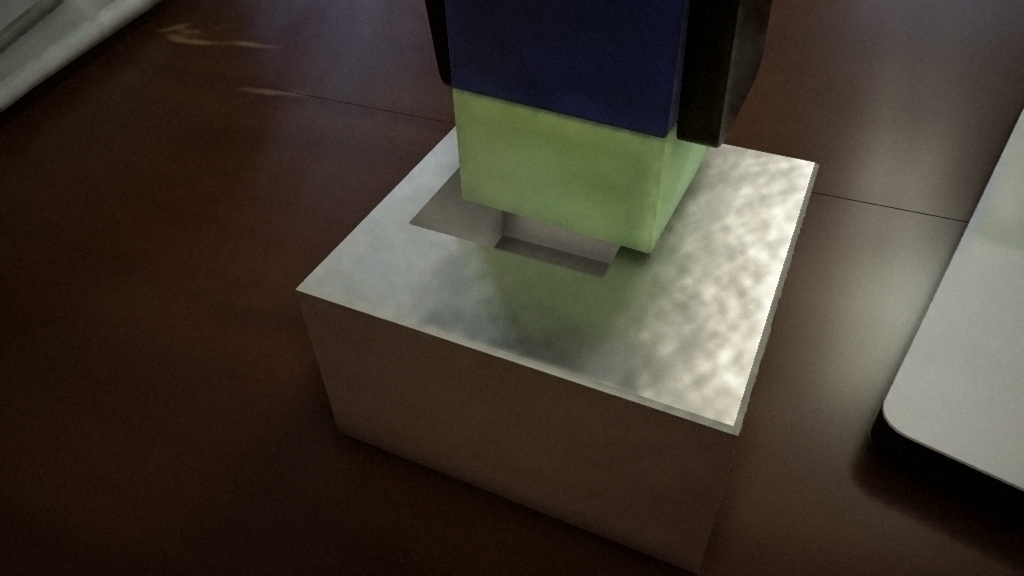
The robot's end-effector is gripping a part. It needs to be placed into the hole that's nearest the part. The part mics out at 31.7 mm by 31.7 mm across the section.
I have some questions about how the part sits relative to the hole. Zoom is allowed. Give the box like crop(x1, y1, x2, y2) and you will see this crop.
crop(310, 0, 840, 530)
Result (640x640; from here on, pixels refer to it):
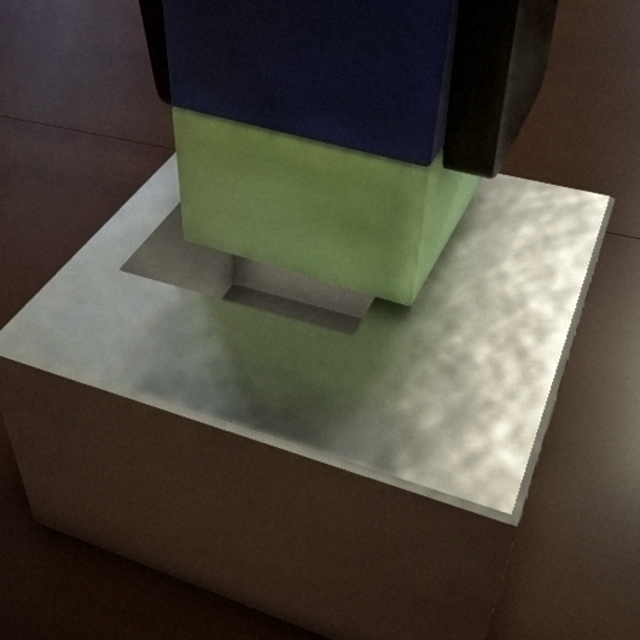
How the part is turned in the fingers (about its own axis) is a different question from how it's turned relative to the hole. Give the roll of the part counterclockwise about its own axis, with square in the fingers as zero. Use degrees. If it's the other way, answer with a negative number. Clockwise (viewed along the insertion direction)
0
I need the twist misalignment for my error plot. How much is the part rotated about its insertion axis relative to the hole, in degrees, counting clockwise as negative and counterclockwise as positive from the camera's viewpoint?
-2°
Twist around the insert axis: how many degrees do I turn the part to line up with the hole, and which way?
2°, counterclockwise
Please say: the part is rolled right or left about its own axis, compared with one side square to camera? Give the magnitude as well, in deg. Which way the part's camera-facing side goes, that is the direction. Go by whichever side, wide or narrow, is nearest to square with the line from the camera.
Left, 21 deg
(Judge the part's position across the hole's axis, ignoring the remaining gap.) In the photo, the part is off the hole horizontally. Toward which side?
The right side
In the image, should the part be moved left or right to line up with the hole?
Left
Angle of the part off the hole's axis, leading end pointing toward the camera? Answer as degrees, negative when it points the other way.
-1
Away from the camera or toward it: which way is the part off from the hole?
away
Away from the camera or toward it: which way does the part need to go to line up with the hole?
toward
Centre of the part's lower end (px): [339, 206]
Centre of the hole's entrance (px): [281, 231]
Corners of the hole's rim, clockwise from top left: [226, 150], [431, 195], [353, 335], [118, 270]
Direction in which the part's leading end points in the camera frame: [0.03, 0.72, 0.69]
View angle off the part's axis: 55 deg
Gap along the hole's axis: 2 mm
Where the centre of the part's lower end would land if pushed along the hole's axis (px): [339, 217]
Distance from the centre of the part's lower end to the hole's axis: 9 mm
